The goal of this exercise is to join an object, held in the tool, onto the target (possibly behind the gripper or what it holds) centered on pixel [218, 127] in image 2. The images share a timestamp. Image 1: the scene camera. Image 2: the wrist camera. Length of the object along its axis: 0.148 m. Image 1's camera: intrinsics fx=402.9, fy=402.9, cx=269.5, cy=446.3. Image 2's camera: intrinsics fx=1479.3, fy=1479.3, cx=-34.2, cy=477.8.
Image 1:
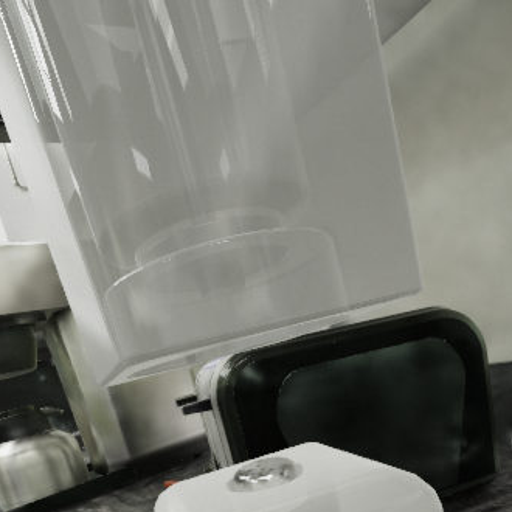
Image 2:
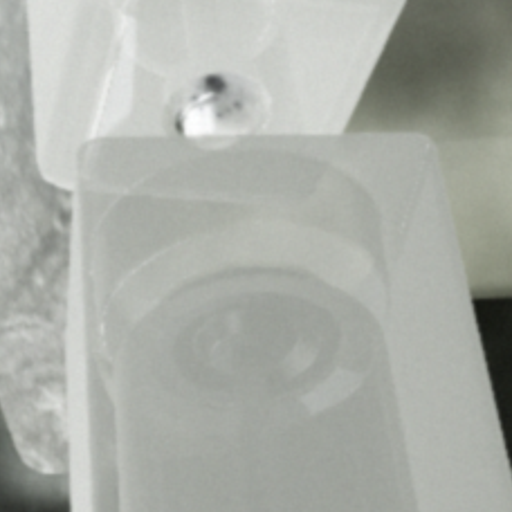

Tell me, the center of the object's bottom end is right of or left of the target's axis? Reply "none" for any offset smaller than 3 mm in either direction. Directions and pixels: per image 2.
none
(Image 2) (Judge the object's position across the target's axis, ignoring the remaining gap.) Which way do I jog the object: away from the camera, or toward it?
toward
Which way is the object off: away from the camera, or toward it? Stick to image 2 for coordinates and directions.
away
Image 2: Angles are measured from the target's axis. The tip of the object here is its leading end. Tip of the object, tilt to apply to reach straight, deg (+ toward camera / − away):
2°
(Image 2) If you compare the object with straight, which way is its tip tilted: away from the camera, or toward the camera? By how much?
Away from the camera, 2 degrees
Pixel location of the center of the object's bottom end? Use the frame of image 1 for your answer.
(239, 347)
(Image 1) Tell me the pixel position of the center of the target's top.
(262, 462)
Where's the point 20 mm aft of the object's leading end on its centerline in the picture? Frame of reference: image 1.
(207, 231)
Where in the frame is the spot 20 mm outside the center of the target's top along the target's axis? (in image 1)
(237, 361)
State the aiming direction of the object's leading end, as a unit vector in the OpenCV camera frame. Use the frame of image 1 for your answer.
[0.26, 0.94, 0.21]
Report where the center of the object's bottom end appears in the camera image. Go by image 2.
(234, 253)
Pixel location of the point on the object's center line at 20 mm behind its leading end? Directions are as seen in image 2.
(247, 364)
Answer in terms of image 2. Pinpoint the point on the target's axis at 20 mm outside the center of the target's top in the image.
(233, 229)
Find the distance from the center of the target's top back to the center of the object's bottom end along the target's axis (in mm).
22.3
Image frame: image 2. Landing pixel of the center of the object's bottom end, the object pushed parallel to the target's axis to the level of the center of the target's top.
(217, 139)
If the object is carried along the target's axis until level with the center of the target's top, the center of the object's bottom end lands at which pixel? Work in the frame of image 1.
(267, 463)
